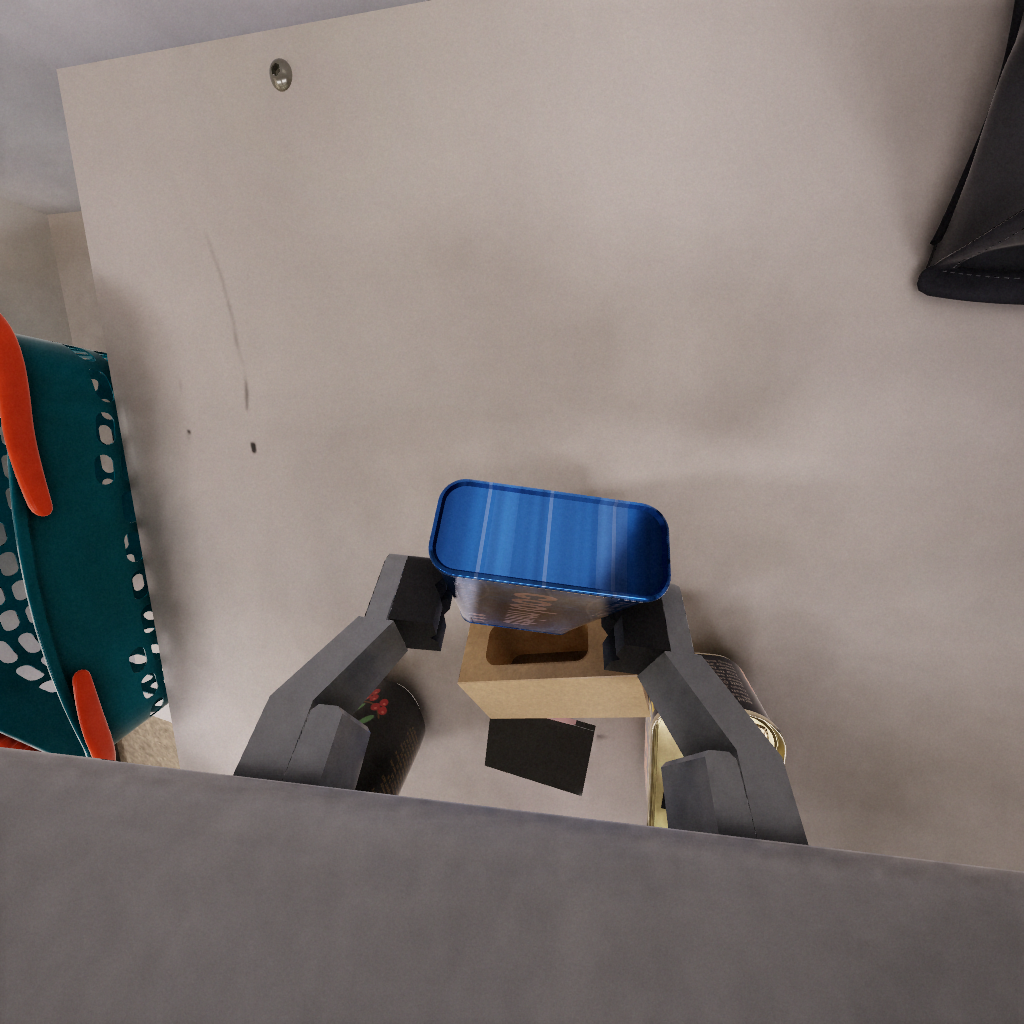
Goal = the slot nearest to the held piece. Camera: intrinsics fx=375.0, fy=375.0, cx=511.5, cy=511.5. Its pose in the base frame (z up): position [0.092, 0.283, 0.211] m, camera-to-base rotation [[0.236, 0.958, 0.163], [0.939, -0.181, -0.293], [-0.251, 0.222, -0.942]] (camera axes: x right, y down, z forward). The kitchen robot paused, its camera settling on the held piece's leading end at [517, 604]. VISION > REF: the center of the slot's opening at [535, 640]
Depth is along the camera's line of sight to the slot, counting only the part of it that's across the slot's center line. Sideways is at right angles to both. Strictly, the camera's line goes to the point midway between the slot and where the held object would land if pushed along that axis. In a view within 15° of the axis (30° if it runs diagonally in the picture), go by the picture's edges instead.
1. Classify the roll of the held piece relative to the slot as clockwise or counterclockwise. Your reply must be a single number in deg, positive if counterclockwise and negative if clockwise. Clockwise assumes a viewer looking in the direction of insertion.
-4
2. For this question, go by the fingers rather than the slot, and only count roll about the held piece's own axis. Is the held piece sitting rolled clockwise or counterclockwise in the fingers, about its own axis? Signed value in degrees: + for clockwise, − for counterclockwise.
1
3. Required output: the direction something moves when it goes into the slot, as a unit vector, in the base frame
[0.87, 0.00, -0.50]
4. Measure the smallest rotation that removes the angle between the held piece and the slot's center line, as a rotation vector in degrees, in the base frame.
[12, -26, 21]
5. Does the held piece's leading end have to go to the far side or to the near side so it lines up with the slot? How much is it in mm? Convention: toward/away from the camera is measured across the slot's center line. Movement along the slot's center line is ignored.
near side, 1.8 mm
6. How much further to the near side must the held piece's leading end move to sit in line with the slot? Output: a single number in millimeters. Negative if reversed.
1.8
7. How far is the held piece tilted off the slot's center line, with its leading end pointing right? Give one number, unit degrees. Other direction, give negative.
-8
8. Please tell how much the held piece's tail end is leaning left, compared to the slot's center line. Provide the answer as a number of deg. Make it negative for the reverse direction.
-8
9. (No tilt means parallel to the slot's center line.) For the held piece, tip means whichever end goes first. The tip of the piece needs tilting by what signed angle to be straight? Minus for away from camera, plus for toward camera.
+35°
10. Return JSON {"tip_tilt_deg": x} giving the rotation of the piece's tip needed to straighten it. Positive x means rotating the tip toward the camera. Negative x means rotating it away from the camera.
{"tip_tilt_deg": 35}
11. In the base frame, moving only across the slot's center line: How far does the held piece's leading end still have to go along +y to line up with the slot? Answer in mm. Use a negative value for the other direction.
0.3
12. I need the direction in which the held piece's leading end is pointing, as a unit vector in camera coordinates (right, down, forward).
[-0.06, 0.37, 0.93]
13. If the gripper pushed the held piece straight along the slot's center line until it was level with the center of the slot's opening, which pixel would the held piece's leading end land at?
[535, 636]
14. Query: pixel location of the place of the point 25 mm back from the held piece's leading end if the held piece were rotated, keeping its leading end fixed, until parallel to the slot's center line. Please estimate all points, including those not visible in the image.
[492, 559]
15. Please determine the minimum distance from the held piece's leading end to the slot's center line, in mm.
1.9 mm
